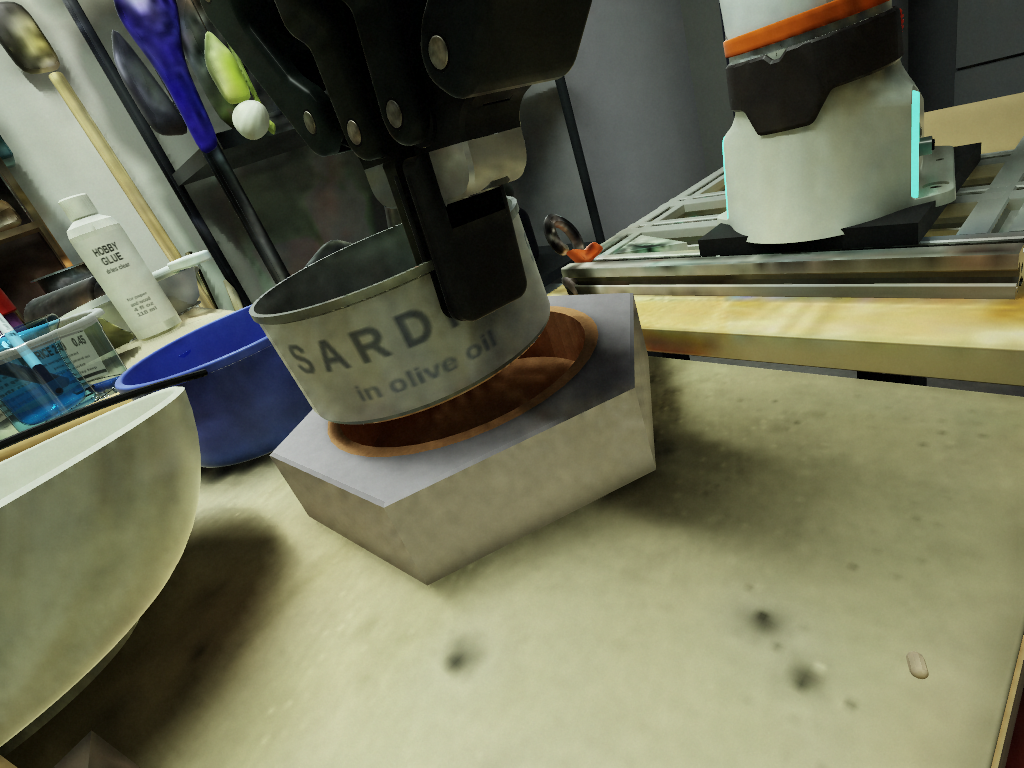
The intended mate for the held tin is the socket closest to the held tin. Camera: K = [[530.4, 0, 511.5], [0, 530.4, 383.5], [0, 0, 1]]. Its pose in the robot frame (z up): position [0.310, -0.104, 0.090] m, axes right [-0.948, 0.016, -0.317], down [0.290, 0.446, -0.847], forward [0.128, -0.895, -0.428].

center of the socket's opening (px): (460, 368)
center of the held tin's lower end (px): (432, 350)
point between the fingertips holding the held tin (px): (483, 303)
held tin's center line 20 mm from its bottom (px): (406, 294)
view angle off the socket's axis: 68°
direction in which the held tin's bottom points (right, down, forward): [0.33, 0.83, 0.45]
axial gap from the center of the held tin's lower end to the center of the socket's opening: 7.8 mm
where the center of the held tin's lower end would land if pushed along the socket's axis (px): (441, 370)
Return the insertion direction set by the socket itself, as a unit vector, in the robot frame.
[0.00, 0.00, -1.00]
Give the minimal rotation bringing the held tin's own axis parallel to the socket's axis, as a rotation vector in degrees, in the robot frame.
[2, -1, 0]
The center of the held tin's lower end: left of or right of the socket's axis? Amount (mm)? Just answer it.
6.1 mm left
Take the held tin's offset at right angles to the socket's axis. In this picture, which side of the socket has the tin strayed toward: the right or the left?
It has strayed toward the left.
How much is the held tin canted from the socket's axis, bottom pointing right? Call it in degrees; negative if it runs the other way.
1
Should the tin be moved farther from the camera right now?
No
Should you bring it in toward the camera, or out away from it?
In toward the camera
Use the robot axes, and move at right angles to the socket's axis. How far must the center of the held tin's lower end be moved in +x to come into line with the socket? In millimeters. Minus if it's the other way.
-6.9
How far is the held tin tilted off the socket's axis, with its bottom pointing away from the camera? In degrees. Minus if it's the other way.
1
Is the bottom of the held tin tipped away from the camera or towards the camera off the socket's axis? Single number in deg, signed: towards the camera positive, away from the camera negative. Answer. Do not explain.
-1
